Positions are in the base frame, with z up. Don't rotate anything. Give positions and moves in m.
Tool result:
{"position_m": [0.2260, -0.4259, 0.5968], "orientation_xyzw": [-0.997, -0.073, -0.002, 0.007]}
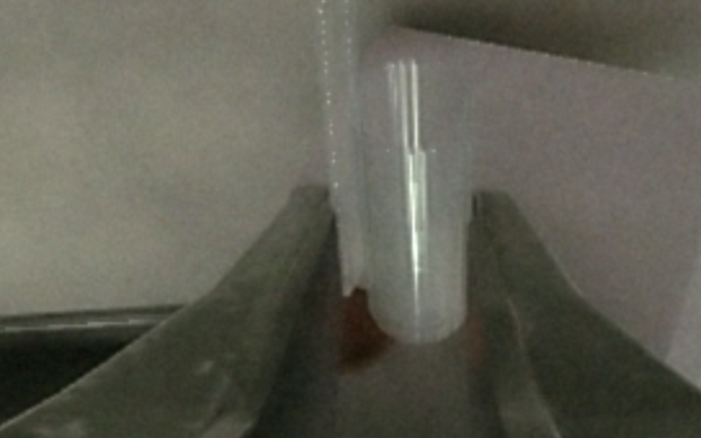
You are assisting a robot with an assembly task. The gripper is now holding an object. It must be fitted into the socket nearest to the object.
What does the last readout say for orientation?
[-0.997, -0.073, -0.002, 0.007]
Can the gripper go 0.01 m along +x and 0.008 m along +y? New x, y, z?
[0.2360, -0.4179, 0.5968]
